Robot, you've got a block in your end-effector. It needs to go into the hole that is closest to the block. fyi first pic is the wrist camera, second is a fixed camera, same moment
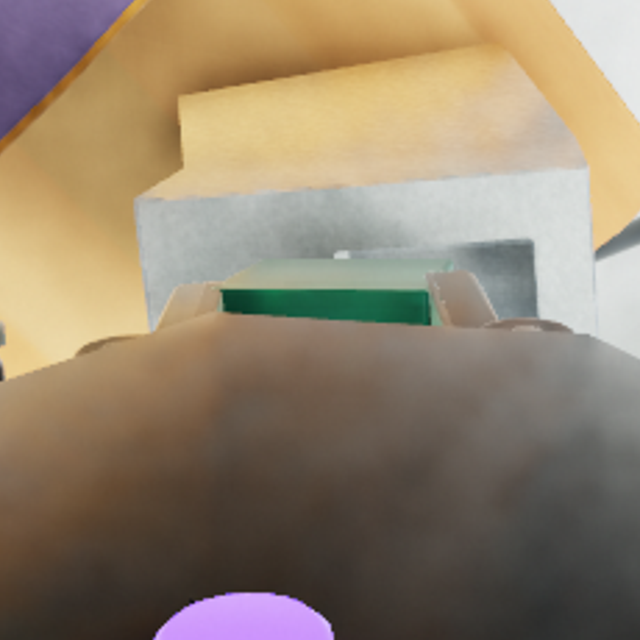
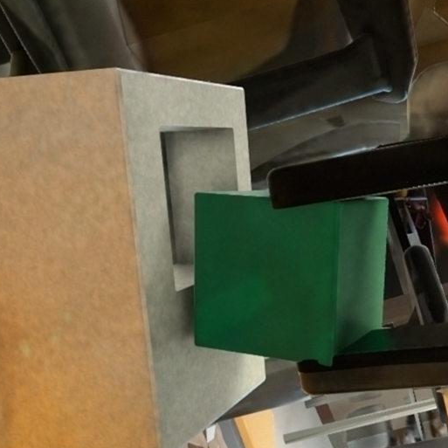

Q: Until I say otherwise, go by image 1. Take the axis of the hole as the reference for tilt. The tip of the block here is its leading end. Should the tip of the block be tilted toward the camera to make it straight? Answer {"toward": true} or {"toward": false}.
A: {"toward": true}

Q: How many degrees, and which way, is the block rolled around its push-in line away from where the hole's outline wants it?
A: 3° clockwise.

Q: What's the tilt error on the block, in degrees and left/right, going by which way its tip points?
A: 5° right

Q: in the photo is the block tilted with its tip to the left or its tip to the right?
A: right

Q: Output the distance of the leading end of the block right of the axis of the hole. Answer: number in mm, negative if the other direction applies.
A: -11.7

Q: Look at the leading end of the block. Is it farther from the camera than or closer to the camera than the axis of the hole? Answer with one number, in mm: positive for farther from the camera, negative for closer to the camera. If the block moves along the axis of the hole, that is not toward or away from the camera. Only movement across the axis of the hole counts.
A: 3.8

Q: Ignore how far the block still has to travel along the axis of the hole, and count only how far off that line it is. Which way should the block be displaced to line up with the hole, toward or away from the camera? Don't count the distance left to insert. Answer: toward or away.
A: toward
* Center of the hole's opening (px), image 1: [441, 340]
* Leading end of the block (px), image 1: [359, 351]
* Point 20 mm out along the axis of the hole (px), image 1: [435, 378]
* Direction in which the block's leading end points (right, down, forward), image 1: [0.17, -0.07, 0.98]
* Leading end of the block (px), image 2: [231, 262]
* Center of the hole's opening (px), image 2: [206, 203]
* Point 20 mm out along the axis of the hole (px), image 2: [296, 201]
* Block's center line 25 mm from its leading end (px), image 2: [343, 273]
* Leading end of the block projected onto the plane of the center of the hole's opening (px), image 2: [211, 262]
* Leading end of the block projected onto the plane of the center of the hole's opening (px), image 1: [362, 343]

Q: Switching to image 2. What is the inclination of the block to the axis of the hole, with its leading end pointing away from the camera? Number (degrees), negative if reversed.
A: 3

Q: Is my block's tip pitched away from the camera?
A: Yes.
